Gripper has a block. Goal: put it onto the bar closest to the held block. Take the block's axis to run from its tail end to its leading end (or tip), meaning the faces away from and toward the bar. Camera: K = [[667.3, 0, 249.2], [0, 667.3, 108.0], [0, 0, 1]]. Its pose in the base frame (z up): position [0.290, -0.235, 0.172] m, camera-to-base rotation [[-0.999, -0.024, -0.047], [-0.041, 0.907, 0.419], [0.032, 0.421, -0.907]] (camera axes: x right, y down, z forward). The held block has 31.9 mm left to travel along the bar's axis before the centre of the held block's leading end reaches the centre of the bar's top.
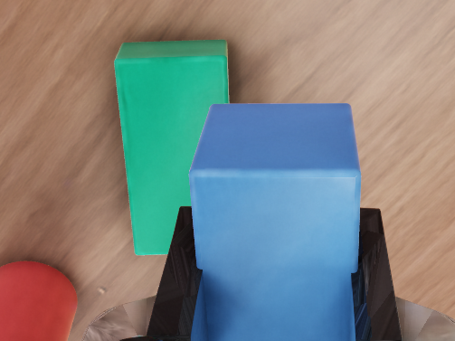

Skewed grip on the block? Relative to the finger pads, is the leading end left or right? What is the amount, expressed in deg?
1 degree right
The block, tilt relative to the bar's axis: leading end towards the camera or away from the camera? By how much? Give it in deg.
0 degrees
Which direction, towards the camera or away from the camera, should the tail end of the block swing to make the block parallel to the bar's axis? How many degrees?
0 degrees
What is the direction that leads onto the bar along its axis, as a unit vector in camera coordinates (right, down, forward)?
[-0.03, -0.42, 0.91]
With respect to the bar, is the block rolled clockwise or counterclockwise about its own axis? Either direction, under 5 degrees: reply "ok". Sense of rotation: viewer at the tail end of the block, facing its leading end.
ok
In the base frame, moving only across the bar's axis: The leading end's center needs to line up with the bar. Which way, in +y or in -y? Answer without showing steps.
+y
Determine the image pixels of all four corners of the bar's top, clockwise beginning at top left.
[111, 59], [227, 55], [234, 254], [133, 257]
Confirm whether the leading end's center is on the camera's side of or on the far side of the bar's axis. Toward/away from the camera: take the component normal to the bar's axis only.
camera's side
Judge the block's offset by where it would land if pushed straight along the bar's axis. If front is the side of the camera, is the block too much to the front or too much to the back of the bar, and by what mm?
Too much to the front, 2.9 mm.
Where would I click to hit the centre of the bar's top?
[177, 163]
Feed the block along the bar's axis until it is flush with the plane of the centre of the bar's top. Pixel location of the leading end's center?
[273, 154]
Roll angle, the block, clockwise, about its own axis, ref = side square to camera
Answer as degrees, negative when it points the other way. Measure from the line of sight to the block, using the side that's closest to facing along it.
-3
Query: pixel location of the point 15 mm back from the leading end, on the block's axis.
[280, 264]
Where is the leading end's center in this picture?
[282, 222]
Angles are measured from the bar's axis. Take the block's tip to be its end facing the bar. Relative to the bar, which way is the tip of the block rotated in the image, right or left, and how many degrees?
Right, 6 degrees
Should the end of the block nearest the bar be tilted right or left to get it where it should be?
left
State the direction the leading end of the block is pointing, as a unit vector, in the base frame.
[-0.11, -0.01, -0.99]
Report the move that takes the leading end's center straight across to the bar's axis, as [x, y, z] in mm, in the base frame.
[25.6, 3.6, 0.0]
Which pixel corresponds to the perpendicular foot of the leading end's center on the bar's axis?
[168, 233]
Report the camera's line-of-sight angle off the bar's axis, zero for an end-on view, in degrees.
30
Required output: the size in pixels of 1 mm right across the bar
3.7
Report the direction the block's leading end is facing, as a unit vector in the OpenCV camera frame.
[0.07, -0.42, 0.90]
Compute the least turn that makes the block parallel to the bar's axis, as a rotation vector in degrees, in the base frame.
[0, -6, 0]
